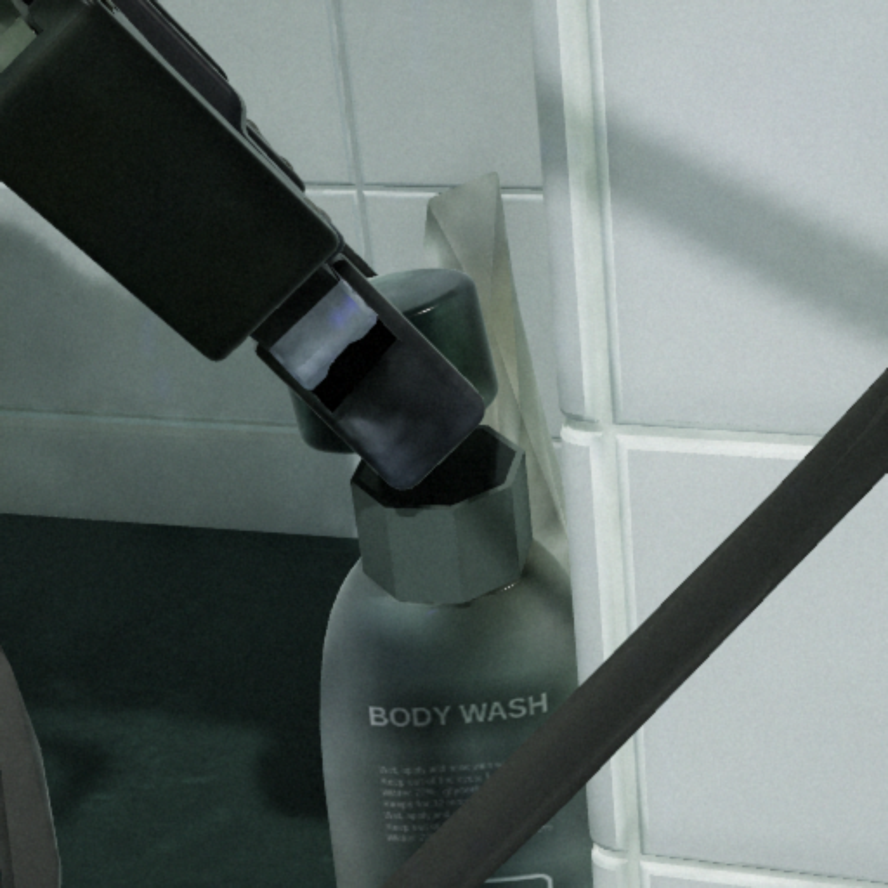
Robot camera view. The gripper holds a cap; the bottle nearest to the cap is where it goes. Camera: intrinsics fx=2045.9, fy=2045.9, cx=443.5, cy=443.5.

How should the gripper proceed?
Swing the cap's rear end 7° right and 12° to the near side, pivoting on its bottom. Move the cap 5.6 mm right and 7.7 mm to the near side. Then slide it straight on.
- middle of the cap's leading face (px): (400, 420)
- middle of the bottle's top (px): (437, 464)
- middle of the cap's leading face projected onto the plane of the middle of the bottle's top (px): (403, 446)
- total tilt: 13°
